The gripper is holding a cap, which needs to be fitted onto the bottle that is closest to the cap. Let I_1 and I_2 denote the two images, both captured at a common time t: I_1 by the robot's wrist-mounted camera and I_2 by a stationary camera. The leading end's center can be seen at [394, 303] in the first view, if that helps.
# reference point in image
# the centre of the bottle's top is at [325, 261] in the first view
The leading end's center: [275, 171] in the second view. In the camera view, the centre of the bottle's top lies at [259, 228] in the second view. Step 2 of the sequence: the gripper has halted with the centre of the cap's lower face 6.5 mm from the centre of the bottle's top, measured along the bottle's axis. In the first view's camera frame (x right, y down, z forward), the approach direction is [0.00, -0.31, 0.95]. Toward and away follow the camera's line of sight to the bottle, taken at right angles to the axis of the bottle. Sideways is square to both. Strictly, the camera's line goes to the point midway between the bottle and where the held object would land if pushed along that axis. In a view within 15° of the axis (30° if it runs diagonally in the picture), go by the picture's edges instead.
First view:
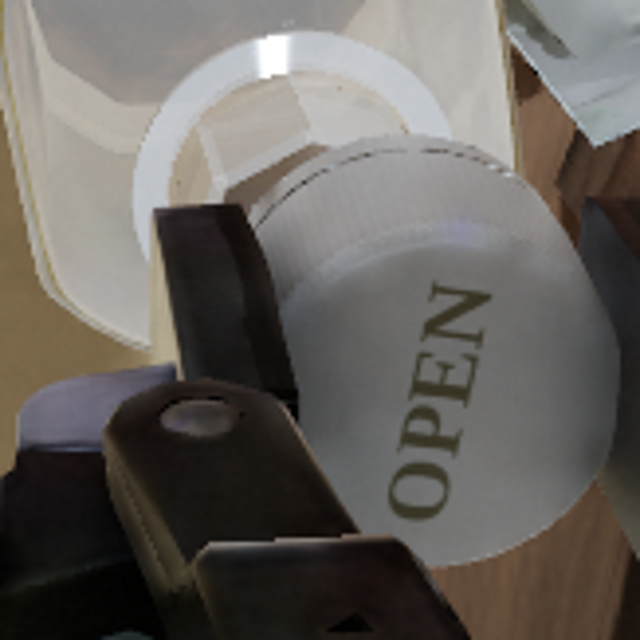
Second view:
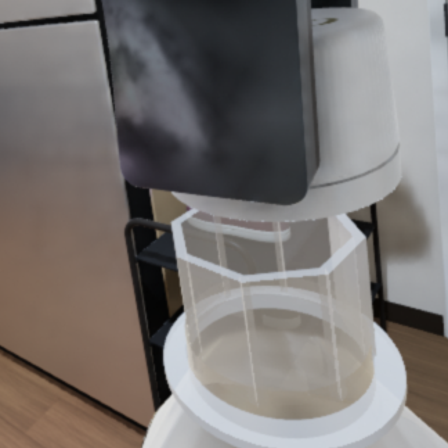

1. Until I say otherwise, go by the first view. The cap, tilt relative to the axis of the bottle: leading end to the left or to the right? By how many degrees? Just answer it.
0°
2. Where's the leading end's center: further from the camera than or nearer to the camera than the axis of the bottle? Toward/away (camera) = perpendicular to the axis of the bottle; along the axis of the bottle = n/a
further
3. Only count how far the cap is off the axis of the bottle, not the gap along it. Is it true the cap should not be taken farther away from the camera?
Yes
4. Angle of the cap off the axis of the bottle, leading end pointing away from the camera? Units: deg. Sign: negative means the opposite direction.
1
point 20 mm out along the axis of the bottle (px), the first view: [360, 347]
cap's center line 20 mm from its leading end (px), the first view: [436, 395]
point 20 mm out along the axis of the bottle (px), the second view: [242, 90]
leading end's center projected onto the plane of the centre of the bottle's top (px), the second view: [280, 213]
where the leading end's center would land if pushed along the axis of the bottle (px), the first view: [381, 276]
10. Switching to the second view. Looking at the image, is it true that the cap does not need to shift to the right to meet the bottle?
Yes
